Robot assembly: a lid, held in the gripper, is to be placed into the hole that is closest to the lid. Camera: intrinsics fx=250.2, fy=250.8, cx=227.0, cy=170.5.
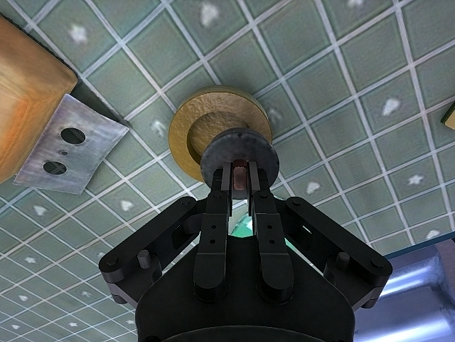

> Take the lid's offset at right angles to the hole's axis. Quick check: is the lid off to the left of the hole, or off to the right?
It's off to the right.
